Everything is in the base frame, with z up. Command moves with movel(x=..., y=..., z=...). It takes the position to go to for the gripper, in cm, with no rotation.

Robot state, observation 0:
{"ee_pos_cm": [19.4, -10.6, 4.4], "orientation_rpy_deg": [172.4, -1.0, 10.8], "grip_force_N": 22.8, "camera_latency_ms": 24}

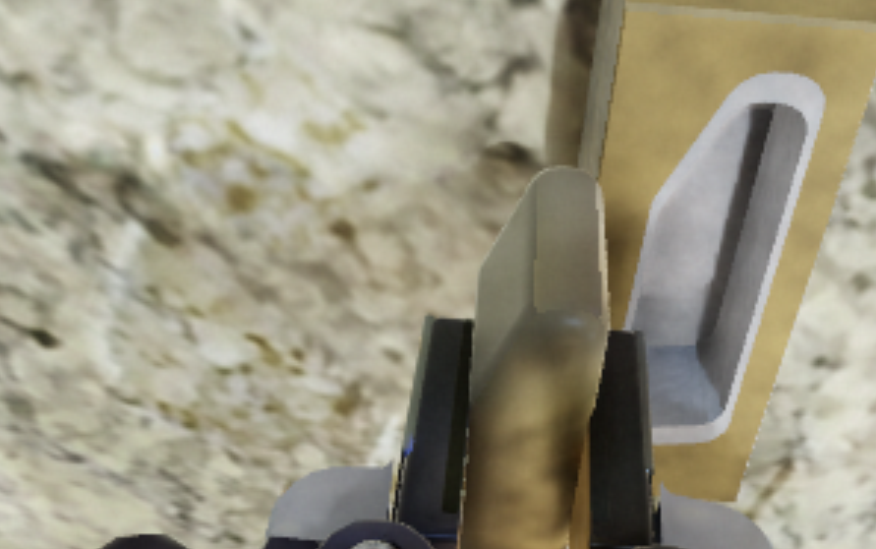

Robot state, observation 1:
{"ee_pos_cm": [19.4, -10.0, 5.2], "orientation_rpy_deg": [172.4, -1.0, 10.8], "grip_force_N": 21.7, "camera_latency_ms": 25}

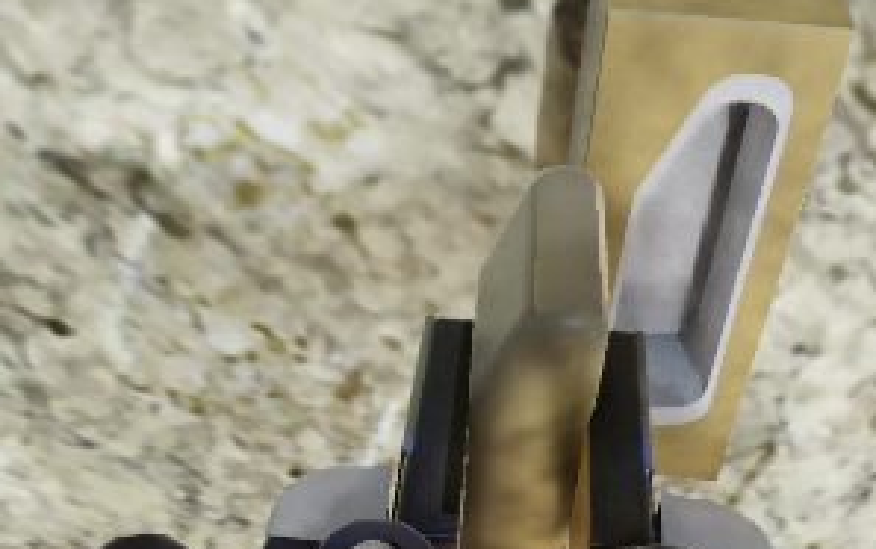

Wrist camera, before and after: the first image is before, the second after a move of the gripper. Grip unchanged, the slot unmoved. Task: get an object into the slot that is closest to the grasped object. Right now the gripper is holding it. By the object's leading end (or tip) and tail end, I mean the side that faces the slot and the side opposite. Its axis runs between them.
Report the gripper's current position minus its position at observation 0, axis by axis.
[0.0, 0.6, 0.8]
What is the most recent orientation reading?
[172.4, -1.0, 10.8]
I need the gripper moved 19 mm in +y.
movel(x=19.4, y=-8.1, z=5.2)
